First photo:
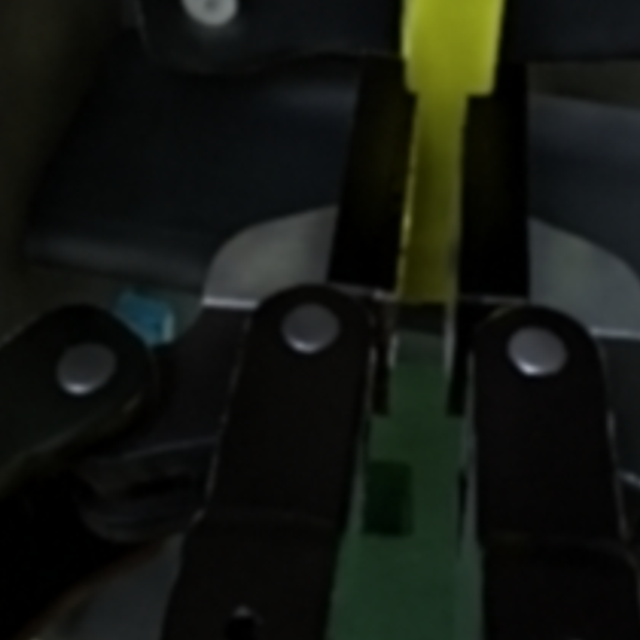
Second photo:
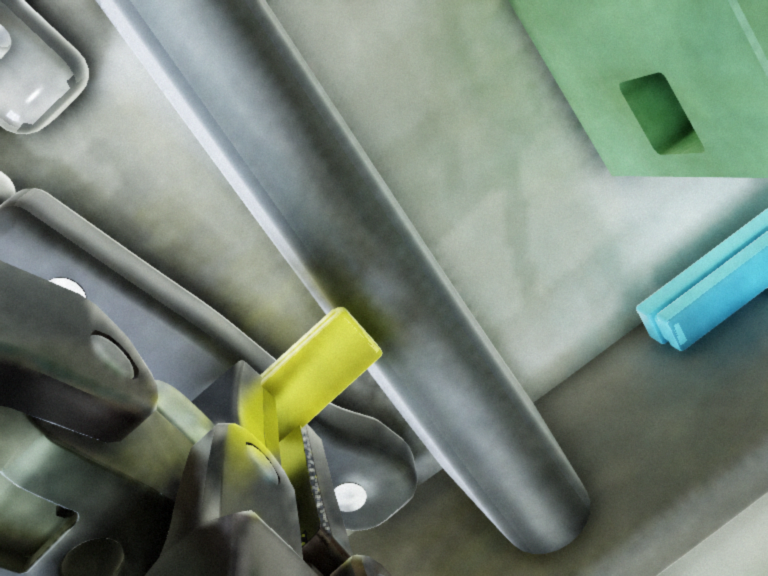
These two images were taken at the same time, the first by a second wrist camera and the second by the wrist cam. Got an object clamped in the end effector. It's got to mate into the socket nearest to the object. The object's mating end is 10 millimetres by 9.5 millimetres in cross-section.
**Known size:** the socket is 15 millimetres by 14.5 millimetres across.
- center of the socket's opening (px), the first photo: (372, 496)
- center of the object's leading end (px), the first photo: (429, 275)
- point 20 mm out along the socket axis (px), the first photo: (388, 431)
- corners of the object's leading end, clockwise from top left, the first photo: (393, 249), (460, 247), (467, 303), (397, 305)
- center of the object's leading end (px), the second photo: (361, 326)
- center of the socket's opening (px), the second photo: (659, 116)
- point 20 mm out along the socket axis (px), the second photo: (559, 187)
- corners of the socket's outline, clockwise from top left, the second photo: (616, 83), (662, 71), (707, 152), (657, 155)
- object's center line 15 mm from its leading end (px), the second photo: (291, 390)
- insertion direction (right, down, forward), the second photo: [0.82, -0.58, 0.02]
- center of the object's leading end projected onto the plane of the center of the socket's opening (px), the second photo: (660, 116)
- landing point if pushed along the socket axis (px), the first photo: (372, 497)
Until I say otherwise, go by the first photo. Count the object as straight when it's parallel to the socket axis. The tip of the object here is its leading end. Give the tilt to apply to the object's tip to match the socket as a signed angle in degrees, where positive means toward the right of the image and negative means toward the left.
-6°
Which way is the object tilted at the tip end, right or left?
Right
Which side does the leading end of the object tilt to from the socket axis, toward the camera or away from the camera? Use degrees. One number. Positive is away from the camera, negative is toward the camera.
4
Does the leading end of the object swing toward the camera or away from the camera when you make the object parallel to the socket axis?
toward
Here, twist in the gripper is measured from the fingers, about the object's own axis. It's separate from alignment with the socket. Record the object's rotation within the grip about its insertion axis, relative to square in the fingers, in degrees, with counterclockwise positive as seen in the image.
+8°
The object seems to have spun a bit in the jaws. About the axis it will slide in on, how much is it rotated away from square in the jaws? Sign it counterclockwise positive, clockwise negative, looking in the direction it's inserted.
8°
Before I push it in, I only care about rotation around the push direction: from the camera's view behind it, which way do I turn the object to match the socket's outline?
Clockwise
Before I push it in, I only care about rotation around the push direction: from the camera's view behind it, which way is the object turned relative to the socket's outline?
Counterclockwise
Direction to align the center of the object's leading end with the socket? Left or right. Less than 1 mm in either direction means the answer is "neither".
neither
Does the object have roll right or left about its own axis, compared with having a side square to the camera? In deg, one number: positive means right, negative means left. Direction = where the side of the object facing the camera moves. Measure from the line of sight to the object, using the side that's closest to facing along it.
8
